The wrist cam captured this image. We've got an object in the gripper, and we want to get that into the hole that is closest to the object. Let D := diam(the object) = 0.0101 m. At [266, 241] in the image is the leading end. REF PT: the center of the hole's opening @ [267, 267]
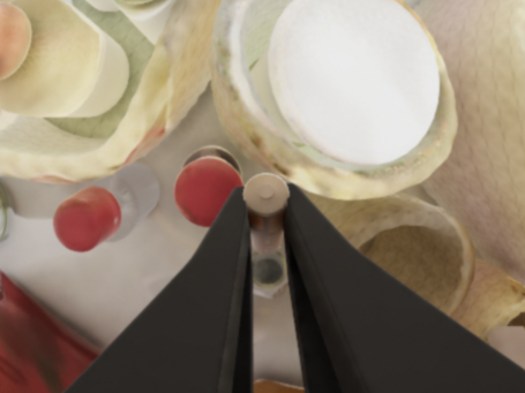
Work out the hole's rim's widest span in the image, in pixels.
34 px

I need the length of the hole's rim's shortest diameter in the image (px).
32 px

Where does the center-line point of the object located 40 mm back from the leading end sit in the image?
[266, 198]

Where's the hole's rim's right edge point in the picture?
[284, 267]

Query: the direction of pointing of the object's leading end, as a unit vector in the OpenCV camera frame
[0.01, 0.49, 0.87]

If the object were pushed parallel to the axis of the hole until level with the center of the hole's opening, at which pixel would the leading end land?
[266, 260]

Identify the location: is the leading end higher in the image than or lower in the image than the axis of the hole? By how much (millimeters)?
higher, 3.2 mm

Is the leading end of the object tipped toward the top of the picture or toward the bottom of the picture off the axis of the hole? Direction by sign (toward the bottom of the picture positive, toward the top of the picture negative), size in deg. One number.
-2

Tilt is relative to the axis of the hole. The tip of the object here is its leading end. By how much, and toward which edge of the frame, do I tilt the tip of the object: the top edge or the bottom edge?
2° toward the bottom edge
